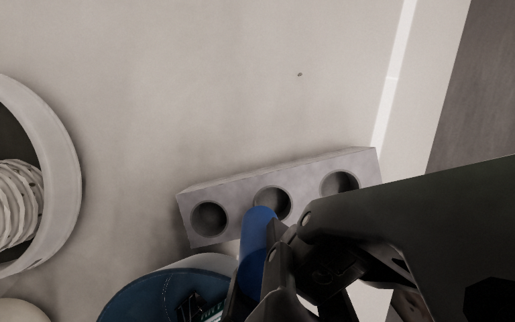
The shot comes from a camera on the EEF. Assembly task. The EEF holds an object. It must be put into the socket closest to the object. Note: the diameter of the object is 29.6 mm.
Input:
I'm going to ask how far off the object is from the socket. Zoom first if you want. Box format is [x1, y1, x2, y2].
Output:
[200, 140, 320, 260]
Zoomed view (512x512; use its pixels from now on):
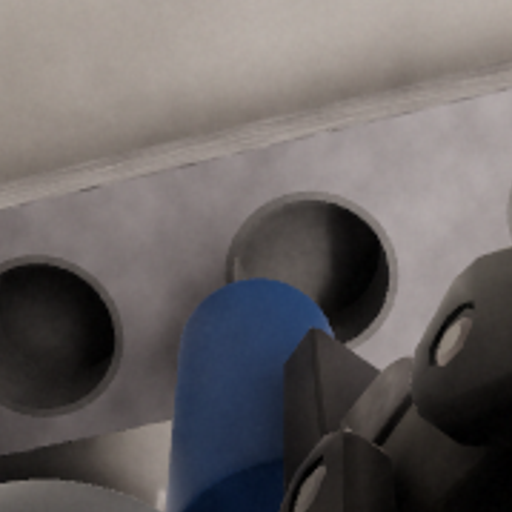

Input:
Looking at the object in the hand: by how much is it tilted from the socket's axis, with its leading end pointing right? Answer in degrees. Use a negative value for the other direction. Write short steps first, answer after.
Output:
Leading end at (256, 352)
30 mm back along its center line: (268, 438)
If it were straight, that would be at (248, 438)
The difference has a component of 19.9 px right
At about 6.54 px/mm, that's 19.9 / 6.54 = 3.0 mm
Its rear end leans asin(3.0 / 30) = 6° that way, so its leading end points left
So: -6

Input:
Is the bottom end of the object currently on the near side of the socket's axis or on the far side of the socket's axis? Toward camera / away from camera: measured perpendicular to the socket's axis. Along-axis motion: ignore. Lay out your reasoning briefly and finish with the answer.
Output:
Leading end at (256, 352), socket at (311, 276)
Gap along the axis ≈ 12.9 mm
Pushed straight in, it lands at (259, 325)
Its miss has a component of 50.8 px to the far side
Scale that way ≈ 4.69 px/mm
Offset = 50.8 / 4.69 = 10.8 mm
So: far side

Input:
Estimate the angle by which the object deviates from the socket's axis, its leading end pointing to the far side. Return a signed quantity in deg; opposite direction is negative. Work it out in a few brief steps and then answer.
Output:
Leading end at (256, 352)
30 mm back along its center line: (268, 438)
If it were straight, that would be at (248, 438)
The difference has a component of 0.2 px to the near side
At about 6.21 px/mm, that's 0.2 / 6.21 = 0.0 mm
Its rear end leans asin(0.0 / 30) = 0° that way
So: 0

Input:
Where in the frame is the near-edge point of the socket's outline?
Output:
(312, 199)

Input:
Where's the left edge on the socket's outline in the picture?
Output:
(233, 274)

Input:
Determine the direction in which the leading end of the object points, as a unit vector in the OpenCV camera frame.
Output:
[-0.05, -0.10, 0.99]

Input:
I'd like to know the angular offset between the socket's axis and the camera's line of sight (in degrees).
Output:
19 deg

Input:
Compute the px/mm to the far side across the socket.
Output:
4.7

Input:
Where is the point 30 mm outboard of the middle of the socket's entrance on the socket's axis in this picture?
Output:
(316, 336)

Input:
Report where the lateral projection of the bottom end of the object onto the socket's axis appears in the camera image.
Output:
(313, 299)
